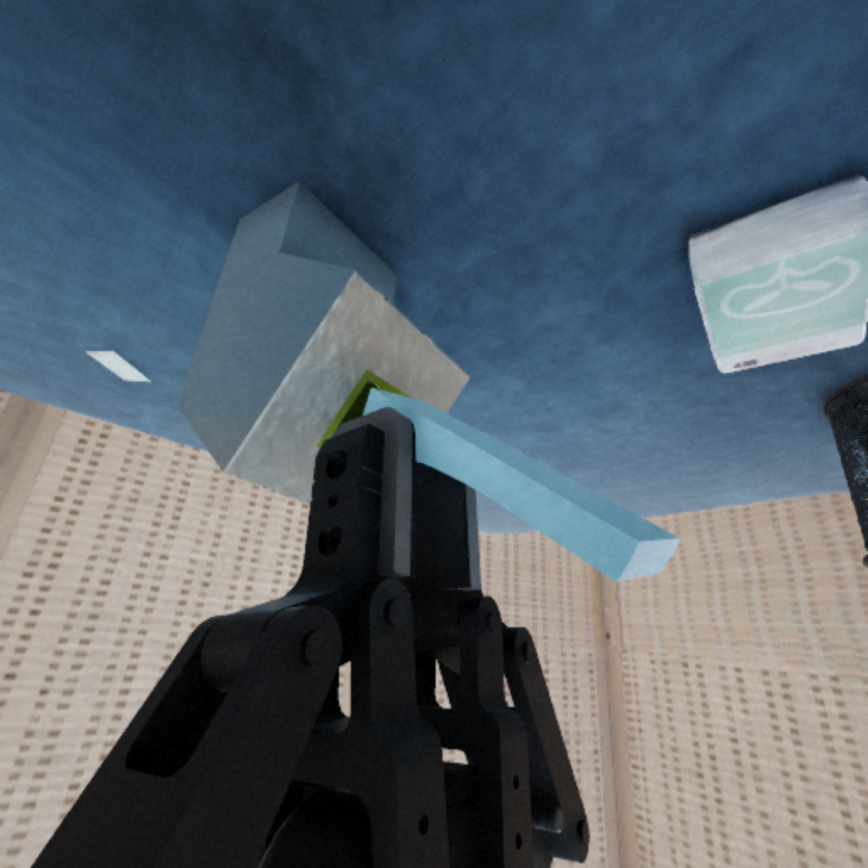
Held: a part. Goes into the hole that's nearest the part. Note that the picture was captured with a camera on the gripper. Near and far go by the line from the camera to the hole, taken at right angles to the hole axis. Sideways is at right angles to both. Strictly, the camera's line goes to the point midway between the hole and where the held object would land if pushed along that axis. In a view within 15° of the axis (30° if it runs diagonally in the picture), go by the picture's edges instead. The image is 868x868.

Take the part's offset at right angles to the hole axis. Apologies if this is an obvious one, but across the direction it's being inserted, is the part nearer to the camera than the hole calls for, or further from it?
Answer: nearer
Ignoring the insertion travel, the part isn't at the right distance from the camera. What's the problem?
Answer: It's too close to the camera.
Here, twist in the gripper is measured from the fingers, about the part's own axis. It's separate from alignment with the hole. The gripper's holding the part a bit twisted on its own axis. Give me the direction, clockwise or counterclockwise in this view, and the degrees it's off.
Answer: Counterclockwise, 11°
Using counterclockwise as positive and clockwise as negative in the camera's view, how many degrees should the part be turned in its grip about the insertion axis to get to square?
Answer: -11°
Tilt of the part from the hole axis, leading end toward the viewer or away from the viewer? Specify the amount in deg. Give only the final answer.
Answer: Toward, 1°
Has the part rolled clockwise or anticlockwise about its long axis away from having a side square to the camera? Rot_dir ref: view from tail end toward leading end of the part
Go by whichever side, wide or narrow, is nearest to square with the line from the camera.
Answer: Anticlockwise
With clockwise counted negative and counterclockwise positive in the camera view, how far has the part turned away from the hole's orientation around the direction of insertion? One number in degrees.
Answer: +14°
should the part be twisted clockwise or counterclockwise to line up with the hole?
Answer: clockwise
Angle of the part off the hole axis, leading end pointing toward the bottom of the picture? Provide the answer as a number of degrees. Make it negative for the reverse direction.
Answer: 1
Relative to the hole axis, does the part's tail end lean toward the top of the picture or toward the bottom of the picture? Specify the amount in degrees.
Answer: Up, 1°
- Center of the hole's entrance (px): (376, 426)
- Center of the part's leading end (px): (387, 424)
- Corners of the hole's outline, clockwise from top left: (370, 375), (420, 411), (380, 472), (326, 444)
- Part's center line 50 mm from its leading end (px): (525, 506)
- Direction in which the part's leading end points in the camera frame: [-0.63, -0.35, 0.70]
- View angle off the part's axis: 40°
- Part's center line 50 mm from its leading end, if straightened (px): (520, 511)
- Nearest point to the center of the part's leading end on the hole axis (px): (397, 441)
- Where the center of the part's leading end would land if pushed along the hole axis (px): (366, 410)
